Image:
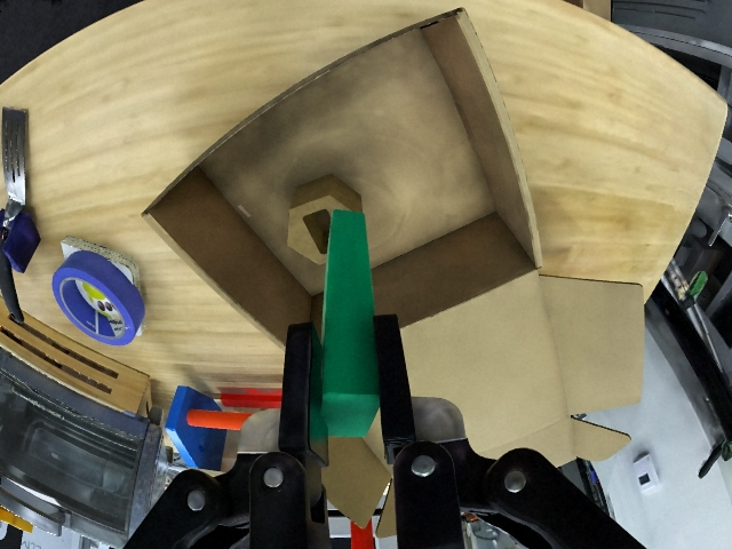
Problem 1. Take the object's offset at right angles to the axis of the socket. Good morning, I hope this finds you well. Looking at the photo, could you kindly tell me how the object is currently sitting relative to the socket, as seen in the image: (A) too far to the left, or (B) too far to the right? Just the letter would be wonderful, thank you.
B

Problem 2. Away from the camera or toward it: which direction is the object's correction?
Away from the camera.

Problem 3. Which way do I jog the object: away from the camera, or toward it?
away

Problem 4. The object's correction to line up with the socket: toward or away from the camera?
Away

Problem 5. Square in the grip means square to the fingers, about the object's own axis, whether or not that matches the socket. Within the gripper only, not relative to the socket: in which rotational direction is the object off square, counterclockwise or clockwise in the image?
Clockwise

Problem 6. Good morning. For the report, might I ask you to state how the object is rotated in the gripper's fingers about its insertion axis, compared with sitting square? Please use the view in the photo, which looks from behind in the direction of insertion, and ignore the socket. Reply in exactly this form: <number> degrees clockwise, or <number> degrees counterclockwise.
15 degrees clockwise

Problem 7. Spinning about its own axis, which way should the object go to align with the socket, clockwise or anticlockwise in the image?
It should go anticlockwise.

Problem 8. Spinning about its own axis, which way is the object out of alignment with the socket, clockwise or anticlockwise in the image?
It's out clockwise.
